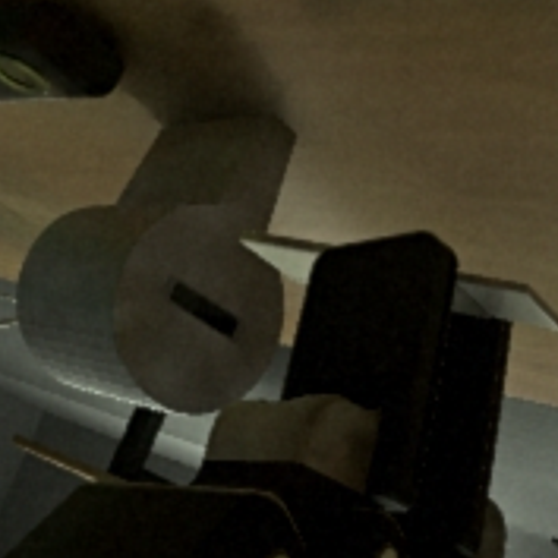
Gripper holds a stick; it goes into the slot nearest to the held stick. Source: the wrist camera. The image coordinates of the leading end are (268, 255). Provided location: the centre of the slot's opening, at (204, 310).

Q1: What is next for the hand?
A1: Tilt the stick's rear end 5 degrees toward the top of the picture, pivoting on its leading end. Move the stick 10.8 mm toward the bottom of the picture and 6.5 mm to the far side. Then guide it straight in.
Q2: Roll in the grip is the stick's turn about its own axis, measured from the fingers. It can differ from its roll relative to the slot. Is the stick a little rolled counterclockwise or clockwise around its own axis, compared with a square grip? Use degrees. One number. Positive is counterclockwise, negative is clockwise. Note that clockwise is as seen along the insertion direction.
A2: 1
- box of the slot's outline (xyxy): [168, 280, 239, 338]
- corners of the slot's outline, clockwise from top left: (177, 280), (239, 320), (231, 338), (168, 300)
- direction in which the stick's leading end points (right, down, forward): [-0.65, -0.16, 0.75]
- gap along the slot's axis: 25.2 mm
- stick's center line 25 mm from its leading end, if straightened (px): (375, 260)
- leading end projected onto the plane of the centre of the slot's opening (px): (182, 252)
